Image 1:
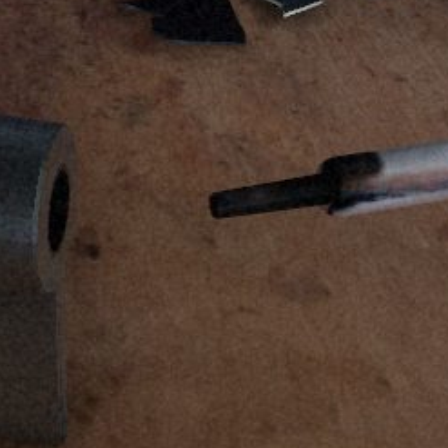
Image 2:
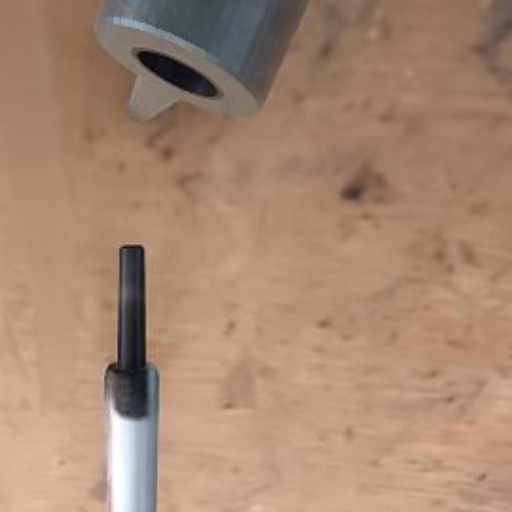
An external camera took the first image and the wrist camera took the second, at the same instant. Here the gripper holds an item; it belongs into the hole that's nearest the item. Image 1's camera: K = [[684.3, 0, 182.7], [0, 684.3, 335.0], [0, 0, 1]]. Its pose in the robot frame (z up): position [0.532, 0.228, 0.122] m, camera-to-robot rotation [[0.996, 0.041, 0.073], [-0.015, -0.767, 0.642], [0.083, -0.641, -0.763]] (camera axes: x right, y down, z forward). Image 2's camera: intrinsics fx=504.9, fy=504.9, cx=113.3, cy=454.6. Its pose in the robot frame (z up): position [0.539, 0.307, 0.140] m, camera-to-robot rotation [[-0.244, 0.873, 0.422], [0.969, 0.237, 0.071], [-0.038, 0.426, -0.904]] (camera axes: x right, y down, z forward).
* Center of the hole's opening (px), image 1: (59, 211)
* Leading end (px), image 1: (210, 206)
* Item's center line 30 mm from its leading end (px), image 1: (393, 178)
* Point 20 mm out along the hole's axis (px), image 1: (191, 230)
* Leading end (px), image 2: (132, 244)
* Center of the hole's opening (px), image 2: (177, 75)
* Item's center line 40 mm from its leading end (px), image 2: (131, 481)
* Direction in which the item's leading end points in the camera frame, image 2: [-0.01, -0.92, -0.39]
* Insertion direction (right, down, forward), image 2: [0.38, -0.83, -0.41]
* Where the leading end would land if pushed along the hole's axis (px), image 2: (196, 78)
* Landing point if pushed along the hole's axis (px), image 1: (62, 185)
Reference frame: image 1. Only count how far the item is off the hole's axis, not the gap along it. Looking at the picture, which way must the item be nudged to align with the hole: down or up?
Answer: Down
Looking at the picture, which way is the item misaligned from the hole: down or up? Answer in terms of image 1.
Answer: Up
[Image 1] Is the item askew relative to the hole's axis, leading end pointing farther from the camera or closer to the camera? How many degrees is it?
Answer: Closer, 16.4°
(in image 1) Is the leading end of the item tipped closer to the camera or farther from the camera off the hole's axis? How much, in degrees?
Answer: Closer, 16.4°
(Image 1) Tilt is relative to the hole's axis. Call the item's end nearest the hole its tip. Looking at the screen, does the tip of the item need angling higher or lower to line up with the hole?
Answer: Higher
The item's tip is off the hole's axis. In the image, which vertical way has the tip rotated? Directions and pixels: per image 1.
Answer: Down
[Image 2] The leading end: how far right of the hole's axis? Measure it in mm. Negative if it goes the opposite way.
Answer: 2.6
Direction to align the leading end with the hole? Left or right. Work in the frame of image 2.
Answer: Left
